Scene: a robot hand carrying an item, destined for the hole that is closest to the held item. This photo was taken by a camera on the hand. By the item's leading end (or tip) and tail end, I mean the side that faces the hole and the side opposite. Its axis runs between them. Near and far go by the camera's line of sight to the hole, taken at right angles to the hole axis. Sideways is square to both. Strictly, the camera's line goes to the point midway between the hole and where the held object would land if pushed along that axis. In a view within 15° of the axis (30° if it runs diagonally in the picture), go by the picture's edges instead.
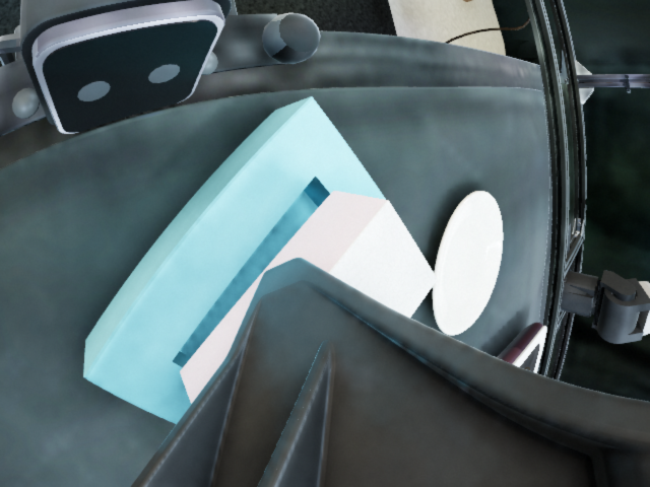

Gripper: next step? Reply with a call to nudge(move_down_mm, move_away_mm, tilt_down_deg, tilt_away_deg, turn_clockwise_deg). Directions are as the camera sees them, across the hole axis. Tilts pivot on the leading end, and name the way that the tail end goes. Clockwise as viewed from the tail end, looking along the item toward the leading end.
nudge(-2.2, -2.1, -5, 0, -1)
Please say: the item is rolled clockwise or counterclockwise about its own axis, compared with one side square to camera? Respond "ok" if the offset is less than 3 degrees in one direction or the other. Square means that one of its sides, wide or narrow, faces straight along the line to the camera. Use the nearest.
ok
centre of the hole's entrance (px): (283, 297)
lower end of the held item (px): (293, 311)
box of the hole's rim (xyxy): [171, 175, 371, 405]
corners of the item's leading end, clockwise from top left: (333, 189), (386, 259), (260, 412), (179, 371)
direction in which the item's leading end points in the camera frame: [-0.54, -0.23, 0.81]
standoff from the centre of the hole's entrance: 5.2 mm
